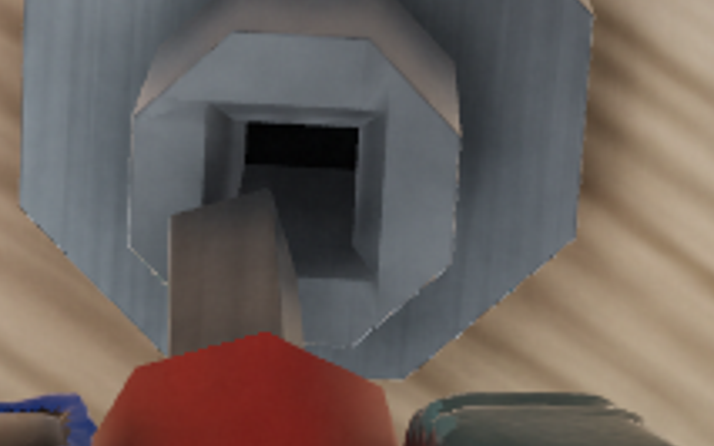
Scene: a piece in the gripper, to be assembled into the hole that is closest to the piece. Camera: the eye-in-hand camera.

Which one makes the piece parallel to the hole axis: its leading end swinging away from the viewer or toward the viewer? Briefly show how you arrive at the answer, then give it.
If it were straight, the piece would be seen about 20° from end-on
It's seen about 25° from end-on
Its rear end leans 25 - 20 = 5° away from the viewer, so its leading end points toward the viewer
=> Away
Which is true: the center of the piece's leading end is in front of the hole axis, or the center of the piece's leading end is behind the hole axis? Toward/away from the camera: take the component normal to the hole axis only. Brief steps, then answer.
Leading end at [232, 235], hole at [292, 191]
Gap along the axis ≈ 1.0 mm
Pushed straight in, it lands at [233, 231]
Its miss has a component of 48.6 px away from the viewer
Scale that way ≈ 12.93 px/mm
Offset = 48.6 / 12.93 = 3.8 mm
=> Behind
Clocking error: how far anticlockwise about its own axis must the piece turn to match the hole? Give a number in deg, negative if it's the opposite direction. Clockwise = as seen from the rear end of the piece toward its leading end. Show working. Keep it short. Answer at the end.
Across its leading end, its midline runs from [185, 248] to [279, 222]
Matched to the hole, that would run from [183, 234] to [281, 236]
So it's rolled about 18° anticlockwise
=> -18
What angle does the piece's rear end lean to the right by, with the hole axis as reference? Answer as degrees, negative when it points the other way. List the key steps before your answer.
Leading end at [232, 235]
20 mm back along its center line: [239, 366]
If it were straight, that would be at [211, 340]
The difference has a component of 31.2 px to the right
At about 15.38 px/mm, that's 31.2 / 15.38 = 2.0 mm
Its rear end leans asin(2.0 / 20) = 6° that way, so its leading end points to the left
=> 6
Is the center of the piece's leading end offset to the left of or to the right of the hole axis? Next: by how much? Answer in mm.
Left, 3.8 mm
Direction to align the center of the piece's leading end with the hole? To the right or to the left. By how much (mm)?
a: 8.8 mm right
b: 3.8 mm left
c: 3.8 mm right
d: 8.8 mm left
c
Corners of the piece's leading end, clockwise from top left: [171, 206], [266, 179], [292, 265], [199, 291]
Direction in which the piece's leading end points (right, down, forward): [-0.09, -0.33, 0.94]
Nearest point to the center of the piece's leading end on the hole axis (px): [292, 196]
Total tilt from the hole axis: 7°
